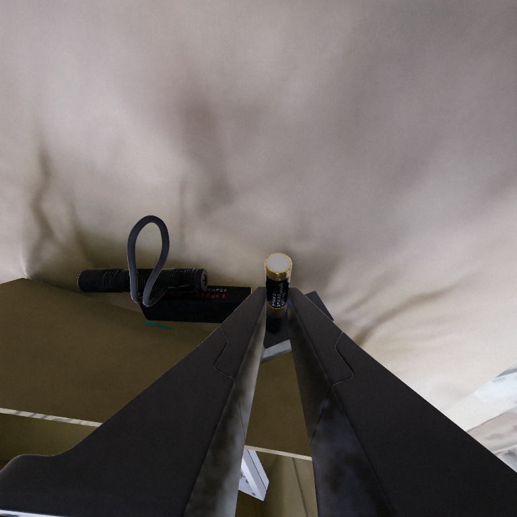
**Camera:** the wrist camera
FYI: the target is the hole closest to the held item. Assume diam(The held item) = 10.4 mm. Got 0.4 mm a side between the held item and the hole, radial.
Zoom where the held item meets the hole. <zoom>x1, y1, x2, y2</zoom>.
<zoom>230, 260, 330, 360</zoom>
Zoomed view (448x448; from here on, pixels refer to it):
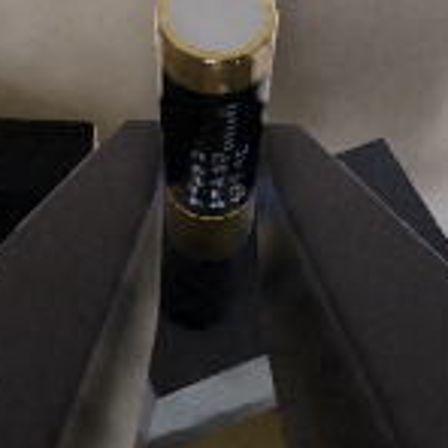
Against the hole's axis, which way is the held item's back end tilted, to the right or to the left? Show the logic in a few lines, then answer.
Leading end at (208, 225)
30 mm back along its center line: (212, 101)
If it were straight, that would be at (245, 100)
The difference has a component of 30.9 px to the left
At about 10.4 px/mm, that's 30.9 / 10.4 = 3.0 mm
Its back end leans asin(3.0 / 30) = 6° that way, so its leading end points to the right
Final answer: Left
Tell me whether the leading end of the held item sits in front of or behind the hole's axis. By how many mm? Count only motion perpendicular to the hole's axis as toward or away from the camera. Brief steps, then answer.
Leading end at (208, 225), hole at (195, 285)
Gap along the axis ≈ 8.5 mm
Pushed straight in, it lands at (200, 252)
Its miss has a component of 32.7 px away from the viewer
Scale that way ≈ 7.39 px/mm
Offset = 32.7 / 7.39 = 4.4 mm
Final answer: 4.4 mm behind
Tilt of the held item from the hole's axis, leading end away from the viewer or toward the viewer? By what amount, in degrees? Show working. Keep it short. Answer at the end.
Leading end at (208, 225)
30 mm back along its center line: (212, 101)
If it were straight, that would be at (245, 100)
The difference has a component of 9.2 px toward the viewer
At about 8.69 px/mm, that's 9.2 / 8.69 = 1.1 mm
Its back end leans asin(1.1 / 30) = 2° that way, so its leading end points away from the viewer
Final answer: 2° away
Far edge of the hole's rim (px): (207, 245)
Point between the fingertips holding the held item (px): (220, 146)
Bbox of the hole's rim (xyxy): [151, 242, 239, 330]
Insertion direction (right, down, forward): [-0.05, 0.61, 0.79]
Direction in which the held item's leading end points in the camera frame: [0.06, 0.61, 0.79]
